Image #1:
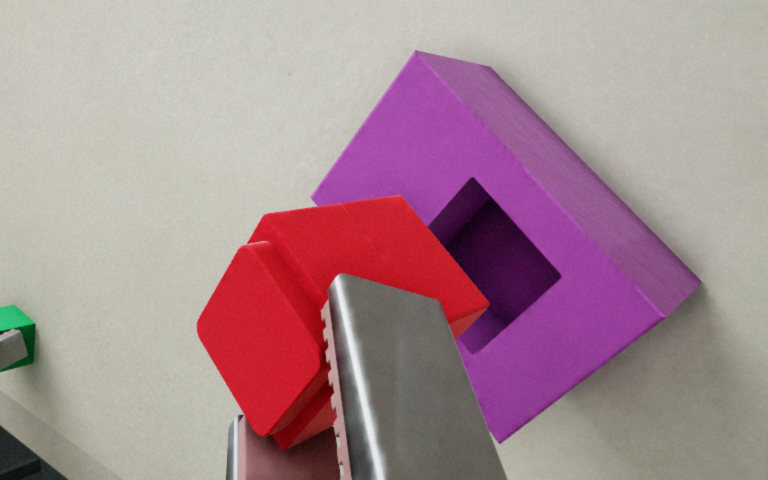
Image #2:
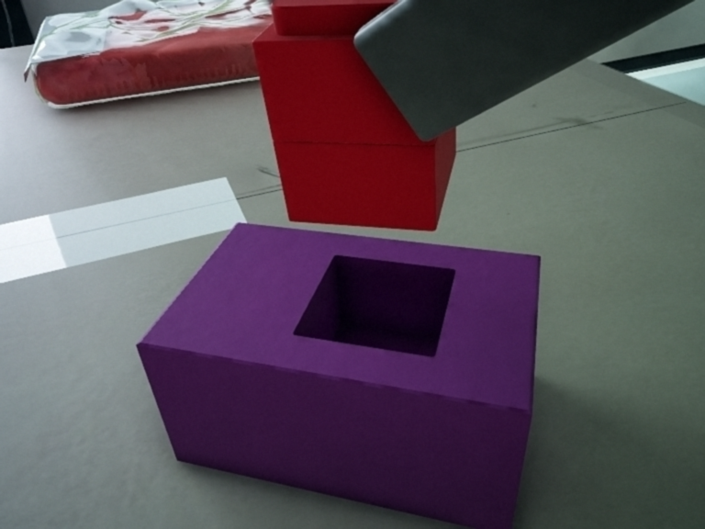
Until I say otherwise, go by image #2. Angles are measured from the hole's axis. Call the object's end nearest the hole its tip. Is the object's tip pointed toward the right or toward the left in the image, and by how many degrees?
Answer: Toward the right, 3°
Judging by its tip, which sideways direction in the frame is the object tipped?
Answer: Right
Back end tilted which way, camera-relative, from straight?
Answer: Toward the camera.
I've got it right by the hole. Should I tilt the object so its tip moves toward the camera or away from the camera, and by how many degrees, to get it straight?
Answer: Tip toward the camera, 3°
